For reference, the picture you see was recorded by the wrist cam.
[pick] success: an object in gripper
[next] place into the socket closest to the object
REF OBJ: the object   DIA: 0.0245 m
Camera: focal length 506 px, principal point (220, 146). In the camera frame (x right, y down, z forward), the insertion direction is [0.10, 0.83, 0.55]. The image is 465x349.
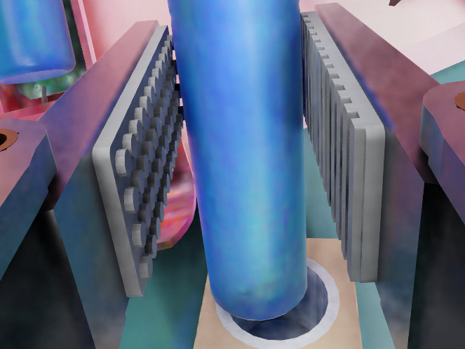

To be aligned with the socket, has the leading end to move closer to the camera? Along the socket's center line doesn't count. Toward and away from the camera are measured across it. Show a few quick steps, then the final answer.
Leading end at (258, 287), socket at (276, 295)
Gap along the axis ≈ 1.0 mm
Pushed straight in, it lands at (259, 290)
Its miss has a component of 6.7 px farther from the camera
Scale that way ≈ 3.14 px/mm
Offset = 6.7 / 3.14 = 2.1 mm
=> Yes
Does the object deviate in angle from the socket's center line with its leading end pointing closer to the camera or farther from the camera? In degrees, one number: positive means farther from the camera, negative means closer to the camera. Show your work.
Leading end at (258, 287)
50 mm back along its center line: (243, 110)
If it were straight, that would be at (243, 120)
The difference has a component of 10.6 px farther from the camera
At about 2.48 px/mm, that's 10.6 / 2.48 = 4.3 mm
Its rear end leans asin(4.3 / 50) = 5° that way, so its leading end points closer to the camera
=> -5
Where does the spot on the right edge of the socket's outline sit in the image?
(327, 293)
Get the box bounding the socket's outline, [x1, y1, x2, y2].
[225, 258, 328, 340]
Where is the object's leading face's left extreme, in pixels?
(212, 290)
